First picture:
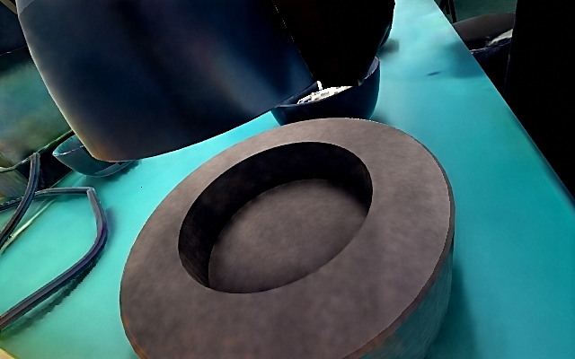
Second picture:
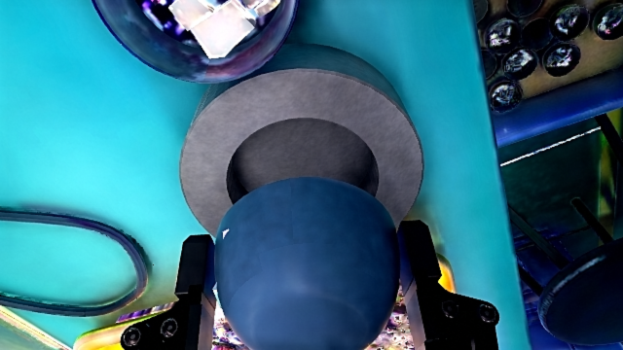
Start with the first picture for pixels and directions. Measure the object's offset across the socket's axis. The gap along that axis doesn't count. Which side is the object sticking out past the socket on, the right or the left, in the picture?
right
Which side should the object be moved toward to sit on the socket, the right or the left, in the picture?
left
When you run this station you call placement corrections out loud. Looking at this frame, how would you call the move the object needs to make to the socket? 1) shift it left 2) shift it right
1
